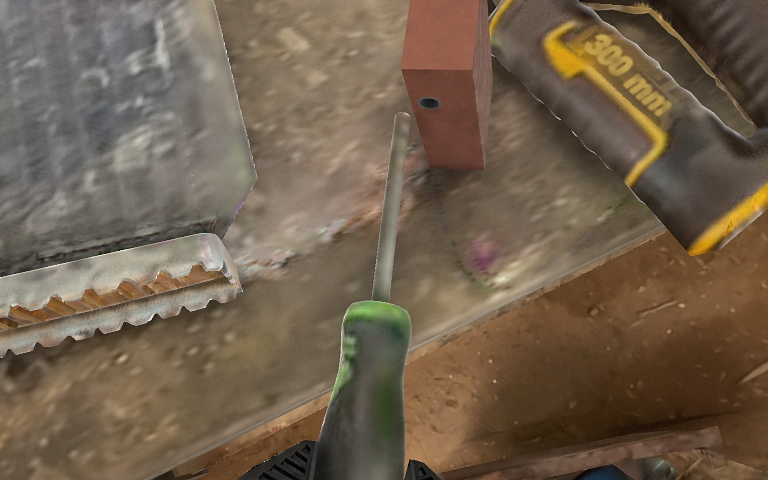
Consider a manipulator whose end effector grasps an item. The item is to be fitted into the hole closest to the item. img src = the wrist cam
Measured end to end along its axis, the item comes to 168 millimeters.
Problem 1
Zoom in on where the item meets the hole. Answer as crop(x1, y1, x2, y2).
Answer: crop(320, 80, 450, 210)
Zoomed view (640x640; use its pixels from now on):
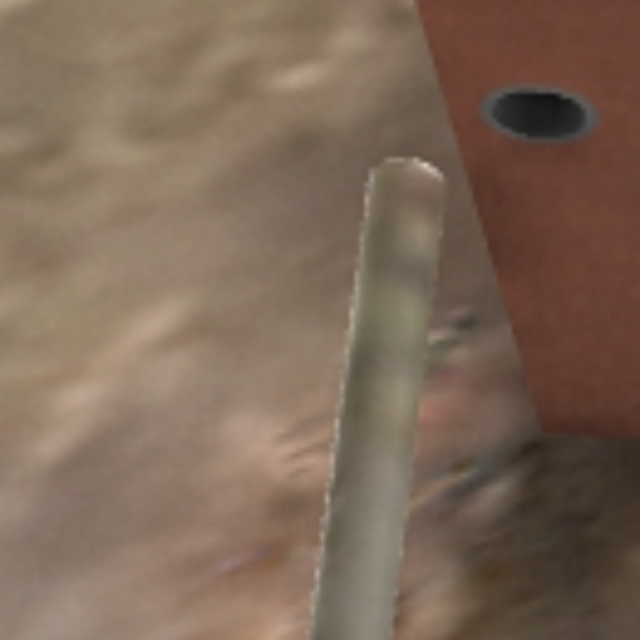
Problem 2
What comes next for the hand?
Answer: Shift the item 9 mm to the right and 6 mm nearer to the camera. Then slide it straight in.
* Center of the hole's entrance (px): (539, 114)
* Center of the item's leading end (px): (409, 172)
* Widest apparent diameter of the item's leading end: 78 px
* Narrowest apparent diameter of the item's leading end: 39 px
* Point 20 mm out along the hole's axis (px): (507, 373)
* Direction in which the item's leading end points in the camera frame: [0.14, -0.94, 0.32]
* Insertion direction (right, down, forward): [0.13, -0.94, 0.31]
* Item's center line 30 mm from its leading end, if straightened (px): (356, 559)
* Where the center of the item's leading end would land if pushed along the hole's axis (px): (414, 140)
